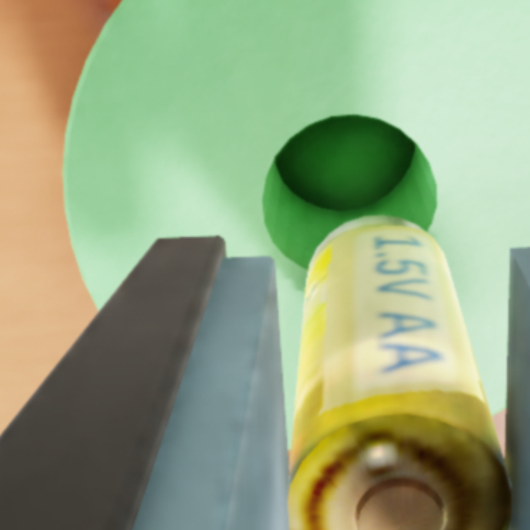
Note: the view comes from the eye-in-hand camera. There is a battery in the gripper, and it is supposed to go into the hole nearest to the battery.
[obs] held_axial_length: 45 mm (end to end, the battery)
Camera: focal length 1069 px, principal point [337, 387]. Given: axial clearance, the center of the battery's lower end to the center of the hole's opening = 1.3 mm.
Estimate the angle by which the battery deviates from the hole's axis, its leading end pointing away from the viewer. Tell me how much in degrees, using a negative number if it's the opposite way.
-1
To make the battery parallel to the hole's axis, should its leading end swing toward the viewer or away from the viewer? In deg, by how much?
Away, 1 deg
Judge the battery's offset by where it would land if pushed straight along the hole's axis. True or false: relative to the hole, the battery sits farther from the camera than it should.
True
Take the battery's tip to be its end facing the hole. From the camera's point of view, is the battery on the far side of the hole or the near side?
The far side
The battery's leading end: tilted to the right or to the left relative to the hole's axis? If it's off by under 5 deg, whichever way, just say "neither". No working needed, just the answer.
neither
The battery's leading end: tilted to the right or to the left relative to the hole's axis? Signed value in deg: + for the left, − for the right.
-1
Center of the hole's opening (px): [349, 203]
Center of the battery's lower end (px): [378, 282]
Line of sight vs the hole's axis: 14 deg
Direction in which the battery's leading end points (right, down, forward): [0.00, -0.41, 0.91]
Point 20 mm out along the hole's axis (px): [355, 264]
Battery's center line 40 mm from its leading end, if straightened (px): [407, 473]
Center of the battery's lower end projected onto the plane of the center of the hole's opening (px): [377, 278]
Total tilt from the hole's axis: 1 deg
